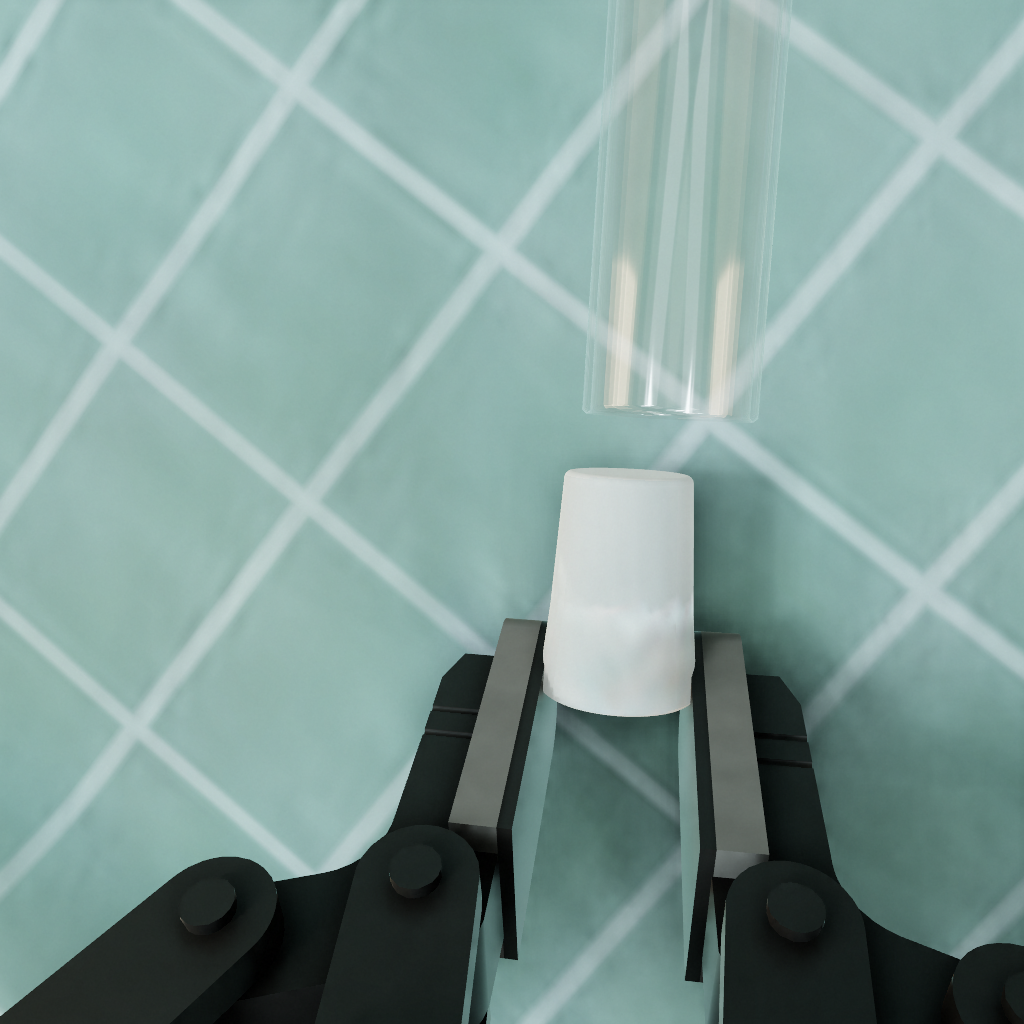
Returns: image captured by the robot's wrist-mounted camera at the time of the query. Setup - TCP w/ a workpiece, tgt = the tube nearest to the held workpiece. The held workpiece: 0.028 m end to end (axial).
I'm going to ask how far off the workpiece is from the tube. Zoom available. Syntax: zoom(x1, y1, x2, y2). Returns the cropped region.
zoom(390, 320, 850, 780)
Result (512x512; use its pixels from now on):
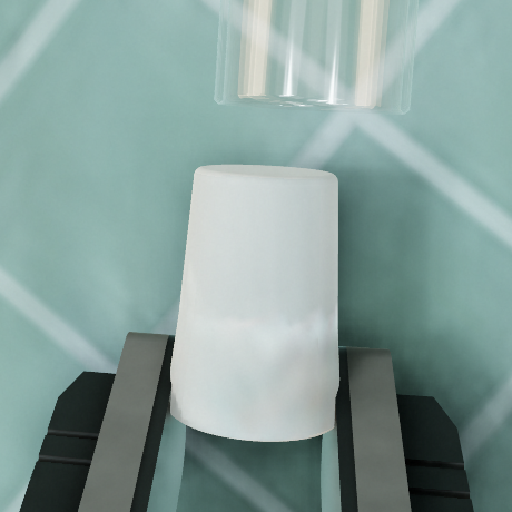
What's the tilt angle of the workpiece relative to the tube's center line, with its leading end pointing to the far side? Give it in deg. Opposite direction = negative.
-2
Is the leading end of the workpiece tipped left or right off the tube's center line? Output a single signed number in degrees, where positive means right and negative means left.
-1
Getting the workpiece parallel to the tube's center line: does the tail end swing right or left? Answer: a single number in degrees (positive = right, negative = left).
-1
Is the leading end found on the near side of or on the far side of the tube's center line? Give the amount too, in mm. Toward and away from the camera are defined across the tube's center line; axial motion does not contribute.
Hard to tell from this view: probably between 0 mm and 15 mm to the far side. I'd look again from closer, or from another side.
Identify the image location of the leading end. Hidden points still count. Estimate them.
[265, 169]
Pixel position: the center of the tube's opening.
[310, 107]
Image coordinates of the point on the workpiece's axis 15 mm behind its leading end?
[258, 302]
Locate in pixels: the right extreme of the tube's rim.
[400, 112]
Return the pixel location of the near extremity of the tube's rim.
[312, 105]
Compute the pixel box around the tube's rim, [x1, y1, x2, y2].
[222, 102, 400, 112]
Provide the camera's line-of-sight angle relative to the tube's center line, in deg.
89
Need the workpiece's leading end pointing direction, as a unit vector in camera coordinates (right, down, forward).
[0.04, -0.99, -0.13]
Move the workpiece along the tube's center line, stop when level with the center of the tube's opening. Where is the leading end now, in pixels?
[270, 106]
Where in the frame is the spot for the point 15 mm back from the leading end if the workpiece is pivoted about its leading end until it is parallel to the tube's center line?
[256, 302]
